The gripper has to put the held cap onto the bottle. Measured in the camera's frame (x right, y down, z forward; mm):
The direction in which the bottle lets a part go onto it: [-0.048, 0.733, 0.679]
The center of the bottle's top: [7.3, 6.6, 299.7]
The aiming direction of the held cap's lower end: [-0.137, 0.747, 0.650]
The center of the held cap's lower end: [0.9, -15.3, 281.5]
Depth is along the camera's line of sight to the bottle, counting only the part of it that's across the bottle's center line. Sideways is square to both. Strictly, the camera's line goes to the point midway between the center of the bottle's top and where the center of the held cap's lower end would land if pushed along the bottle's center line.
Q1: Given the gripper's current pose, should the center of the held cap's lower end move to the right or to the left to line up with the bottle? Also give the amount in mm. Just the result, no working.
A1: 7.9 mm right
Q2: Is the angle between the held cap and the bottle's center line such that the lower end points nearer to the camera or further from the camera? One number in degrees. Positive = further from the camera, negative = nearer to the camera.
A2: -2
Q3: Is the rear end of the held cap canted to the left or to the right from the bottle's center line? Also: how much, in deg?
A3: 5 degrees right
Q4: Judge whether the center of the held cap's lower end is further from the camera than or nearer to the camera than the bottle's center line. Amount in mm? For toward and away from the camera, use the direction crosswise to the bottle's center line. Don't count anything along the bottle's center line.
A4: 1.0 mm further
